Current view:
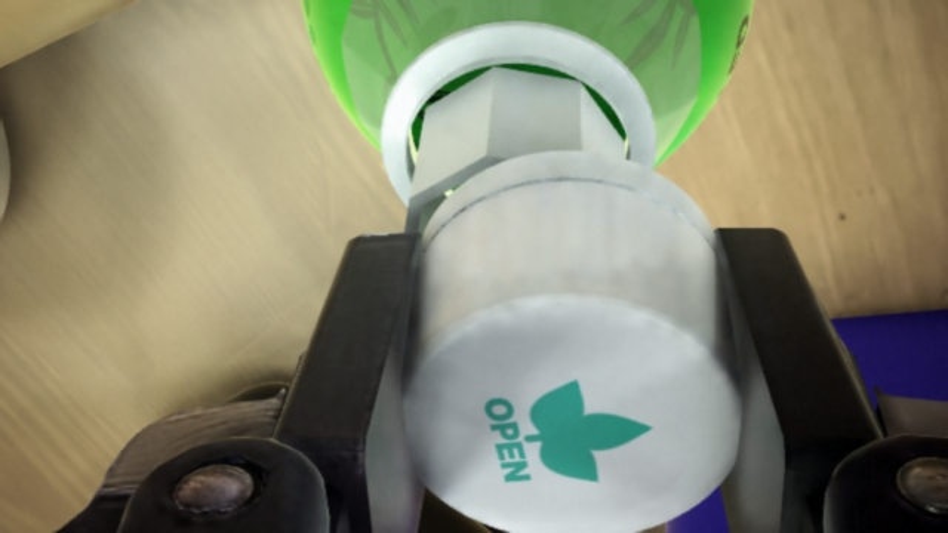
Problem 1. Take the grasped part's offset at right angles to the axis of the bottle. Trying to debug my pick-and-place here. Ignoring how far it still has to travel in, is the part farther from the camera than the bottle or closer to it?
Closer

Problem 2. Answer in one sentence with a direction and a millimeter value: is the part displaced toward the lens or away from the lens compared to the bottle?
It is displaced 2.3 mm toward the lens.

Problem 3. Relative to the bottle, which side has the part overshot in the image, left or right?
Right

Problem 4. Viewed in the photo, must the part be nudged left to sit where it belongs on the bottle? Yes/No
Yes

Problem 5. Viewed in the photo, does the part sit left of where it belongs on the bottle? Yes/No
No
